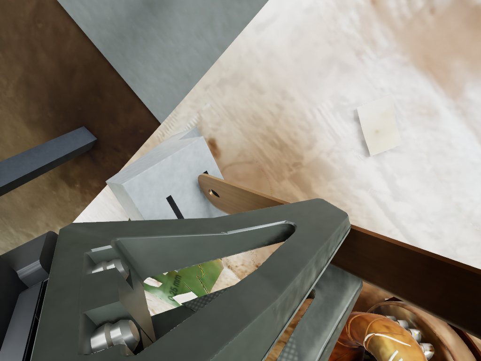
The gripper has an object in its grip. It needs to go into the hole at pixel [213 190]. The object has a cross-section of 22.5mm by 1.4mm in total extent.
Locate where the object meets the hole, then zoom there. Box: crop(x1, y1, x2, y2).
crop(120, 130, 260, 270)
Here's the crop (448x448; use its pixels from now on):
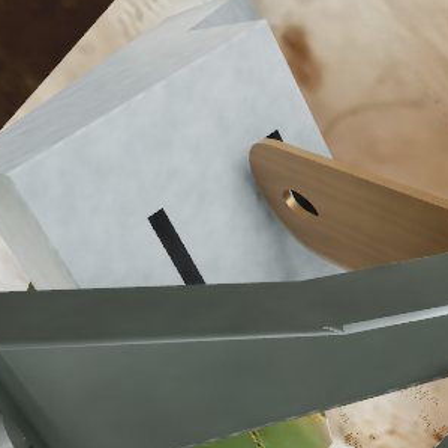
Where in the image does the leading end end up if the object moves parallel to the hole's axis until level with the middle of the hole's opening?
[253, 183]
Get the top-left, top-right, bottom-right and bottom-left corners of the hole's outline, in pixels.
[264, 138], [277, 128], [334, 243], [322, 253]
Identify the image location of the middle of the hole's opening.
[300, 192]
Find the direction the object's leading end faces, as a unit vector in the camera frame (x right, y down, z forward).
[-0.63, -0.21, 0.75]
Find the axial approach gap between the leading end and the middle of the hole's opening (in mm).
2.4 mm
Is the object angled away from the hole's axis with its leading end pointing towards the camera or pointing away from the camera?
Towards
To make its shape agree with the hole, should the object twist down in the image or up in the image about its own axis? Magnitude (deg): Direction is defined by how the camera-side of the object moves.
Up, 1.3 deg
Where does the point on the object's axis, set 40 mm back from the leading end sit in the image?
[415, 251]
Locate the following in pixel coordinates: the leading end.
[260, 184]
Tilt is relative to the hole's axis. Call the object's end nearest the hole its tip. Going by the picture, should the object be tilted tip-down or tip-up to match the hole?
tip-down
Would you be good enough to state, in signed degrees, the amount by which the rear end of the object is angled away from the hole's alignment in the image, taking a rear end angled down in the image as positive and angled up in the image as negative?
+9.1°
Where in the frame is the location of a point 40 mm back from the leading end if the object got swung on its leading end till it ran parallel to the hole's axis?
[411, 203]
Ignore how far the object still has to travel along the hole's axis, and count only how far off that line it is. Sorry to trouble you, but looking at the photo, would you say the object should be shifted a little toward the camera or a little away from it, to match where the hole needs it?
away
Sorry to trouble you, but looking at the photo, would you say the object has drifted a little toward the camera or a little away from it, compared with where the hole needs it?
toward
